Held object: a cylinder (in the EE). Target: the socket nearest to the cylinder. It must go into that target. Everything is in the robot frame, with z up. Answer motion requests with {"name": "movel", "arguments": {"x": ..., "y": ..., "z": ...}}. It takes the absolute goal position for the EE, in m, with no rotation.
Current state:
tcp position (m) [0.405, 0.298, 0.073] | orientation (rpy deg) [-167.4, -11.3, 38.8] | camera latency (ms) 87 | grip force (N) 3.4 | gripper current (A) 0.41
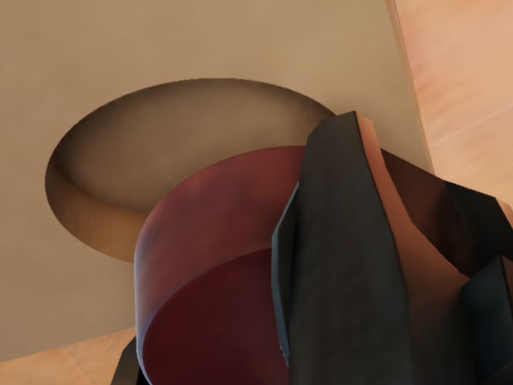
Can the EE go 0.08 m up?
{"name": "movel", "arguments": {"x": 0.405, "y": 0.298, "z": 0.153}}
